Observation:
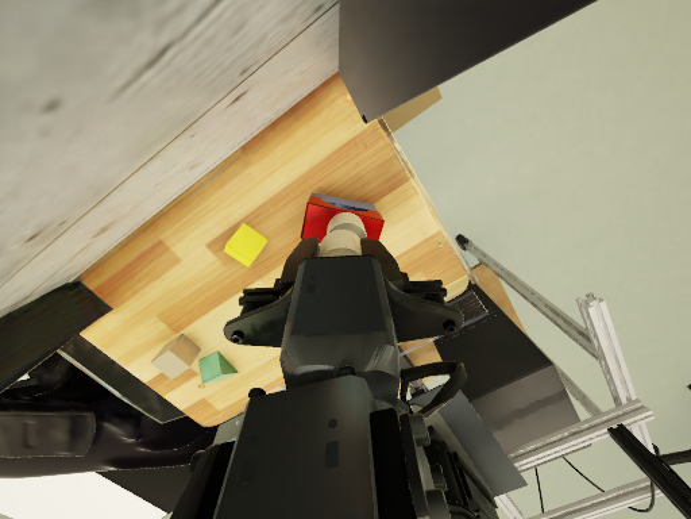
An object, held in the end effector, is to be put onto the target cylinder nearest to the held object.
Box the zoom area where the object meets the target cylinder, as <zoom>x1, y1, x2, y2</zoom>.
<zoom>280, 190, 420, 330</zoom>
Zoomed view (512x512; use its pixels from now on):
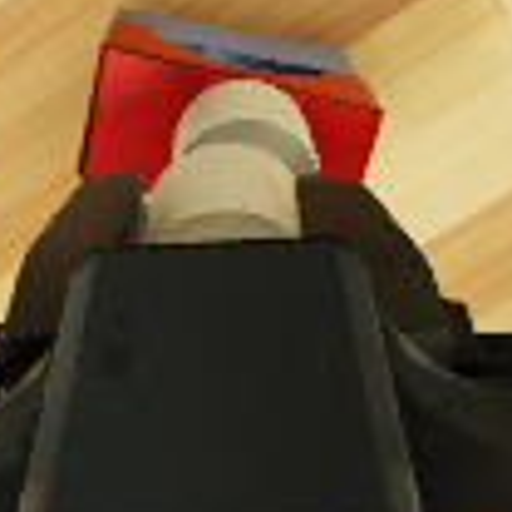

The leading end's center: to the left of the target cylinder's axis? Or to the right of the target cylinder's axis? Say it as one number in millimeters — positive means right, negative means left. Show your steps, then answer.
Leading end at (227, 217), target cylinder at (247, 193)
Gap along the axis ≈ 6.8 mm
Pushed straight on, it lands at (227, 204)
Its miss has a component of 20.6 px left
Scale that way ≈ 5.44 px/mm
Offset = 20.6 / 5.44 = 3.8 mm
=> -3.8

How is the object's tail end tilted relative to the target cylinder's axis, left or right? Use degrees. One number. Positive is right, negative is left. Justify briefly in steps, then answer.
Leading end at (227, 217)
10 mm back along its center line: (227, 241)
If it were straight, that would be at (228, 239)
The difference has a component of 0.8 px left
At about 5.92 px/mm, that's 0.8 / 5.92 = 0.1 mm
Its tail end leans asin(0.1 / 10) = 1° that way, so its leading end points right
=> -1

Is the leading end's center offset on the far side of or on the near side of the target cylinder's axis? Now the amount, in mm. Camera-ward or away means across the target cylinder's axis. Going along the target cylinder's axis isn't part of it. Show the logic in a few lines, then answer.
Leading end at (227, 217), target cylinder at (247, 193)
Gap along the axis ≈ 6.8 mm
Pushed straight on, it lands at (227, 204)
Its miss has a component of 9.0 px to the far side
Scale that way ≈ 5.16 px/mm
Offset = 9.0 / 5.16 = 1.7 mm
=> 1.7 mm to the far side

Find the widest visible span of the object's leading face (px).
159

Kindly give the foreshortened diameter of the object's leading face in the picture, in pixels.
147

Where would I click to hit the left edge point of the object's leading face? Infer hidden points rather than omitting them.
(148, 222)

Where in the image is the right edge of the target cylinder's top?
(324, 188)

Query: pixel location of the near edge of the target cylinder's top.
(242, 117)

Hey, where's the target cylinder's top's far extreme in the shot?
(251, 265)

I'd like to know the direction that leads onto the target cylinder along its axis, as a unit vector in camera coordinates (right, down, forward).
[-0.03, -0.40, 0.92]

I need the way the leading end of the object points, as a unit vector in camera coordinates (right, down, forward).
[-0.02, -0.43, 0.90]

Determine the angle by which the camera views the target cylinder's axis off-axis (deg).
20

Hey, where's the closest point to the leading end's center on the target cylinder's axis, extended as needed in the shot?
(248, 207)

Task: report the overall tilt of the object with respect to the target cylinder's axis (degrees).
2
